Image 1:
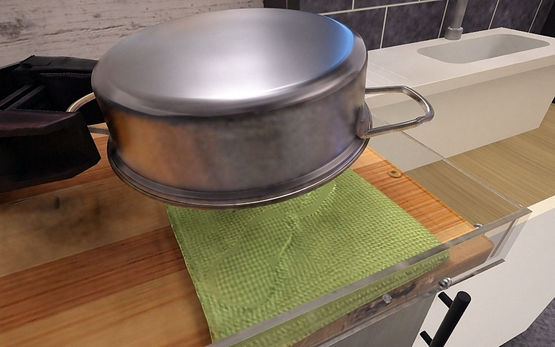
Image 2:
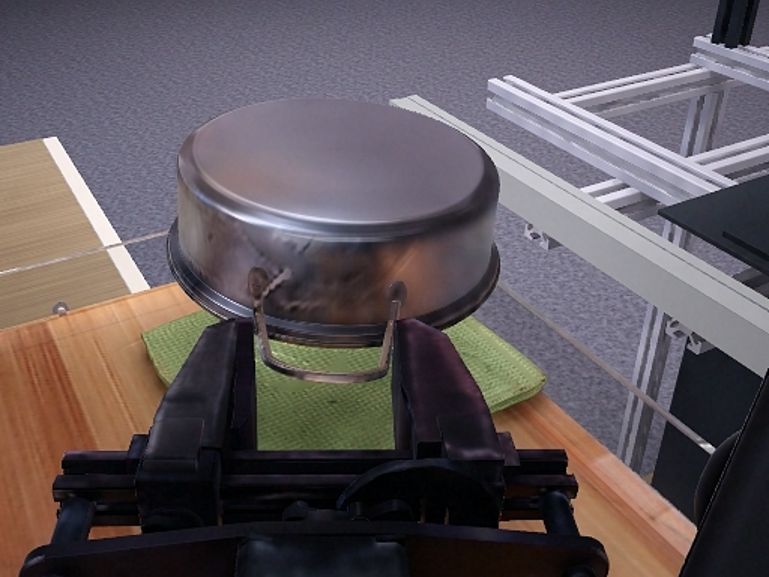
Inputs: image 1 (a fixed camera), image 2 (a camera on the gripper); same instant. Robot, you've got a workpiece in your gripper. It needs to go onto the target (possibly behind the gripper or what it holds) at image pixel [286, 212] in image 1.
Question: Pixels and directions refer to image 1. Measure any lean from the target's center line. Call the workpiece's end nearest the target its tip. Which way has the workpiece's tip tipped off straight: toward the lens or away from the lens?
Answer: Away from the lens, by 5°.

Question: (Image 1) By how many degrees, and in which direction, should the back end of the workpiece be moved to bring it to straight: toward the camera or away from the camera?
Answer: 5°, away from the camera

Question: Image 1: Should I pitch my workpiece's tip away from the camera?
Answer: No.

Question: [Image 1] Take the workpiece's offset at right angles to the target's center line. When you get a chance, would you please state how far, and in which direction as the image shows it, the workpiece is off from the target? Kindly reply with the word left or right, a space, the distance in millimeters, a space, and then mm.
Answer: left 16.6 mm
